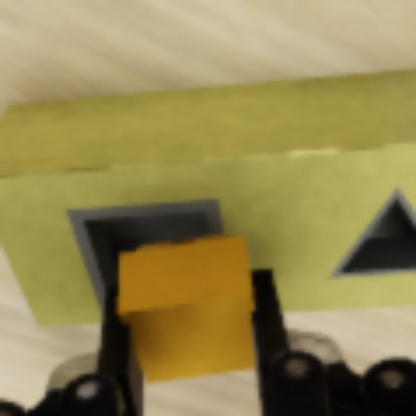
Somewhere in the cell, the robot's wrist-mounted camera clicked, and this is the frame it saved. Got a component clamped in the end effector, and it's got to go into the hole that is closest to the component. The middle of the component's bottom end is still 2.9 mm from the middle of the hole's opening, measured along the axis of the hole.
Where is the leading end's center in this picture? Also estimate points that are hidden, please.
(191, 272)
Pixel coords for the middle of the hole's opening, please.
(155, 262)
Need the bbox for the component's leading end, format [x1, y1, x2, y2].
[132, 231, 244, 308]
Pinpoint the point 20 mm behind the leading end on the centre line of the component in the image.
(195, 330)
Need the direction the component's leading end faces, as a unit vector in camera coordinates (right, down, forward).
[-0.09, -0.78, 0.62]
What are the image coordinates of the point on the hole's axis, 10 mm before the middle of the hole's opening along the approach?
(152, 287)
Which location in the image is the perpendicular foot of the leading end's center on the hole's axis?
(154, 269)
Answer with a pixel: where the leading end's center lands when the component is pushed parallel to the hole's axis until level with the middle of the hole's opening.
(192, 265)
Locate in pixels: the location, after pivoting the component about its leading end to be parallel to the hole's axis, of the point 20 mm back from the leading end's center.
(186, 325)
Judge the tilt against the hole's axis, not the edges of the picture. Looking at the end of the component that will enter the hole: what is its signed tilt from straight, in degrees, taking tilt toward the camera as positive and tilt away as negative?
5°
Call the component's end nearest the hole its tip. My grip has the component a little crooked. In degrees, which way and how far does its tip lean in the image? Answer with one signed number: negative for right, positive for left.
7°
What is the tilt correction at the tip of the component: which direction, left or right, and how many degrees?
Right, 7°
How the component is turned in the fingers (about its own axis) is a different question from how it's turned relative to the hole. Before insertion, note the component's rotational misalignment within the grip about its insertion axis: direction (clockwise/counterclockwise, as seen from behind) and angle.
Counterclockwise, 4°
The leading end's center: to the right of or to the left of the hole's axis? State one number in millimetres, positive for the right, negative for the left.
10.0
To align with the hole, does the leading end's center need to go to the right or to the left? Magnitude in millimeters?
left, 10.0 mm
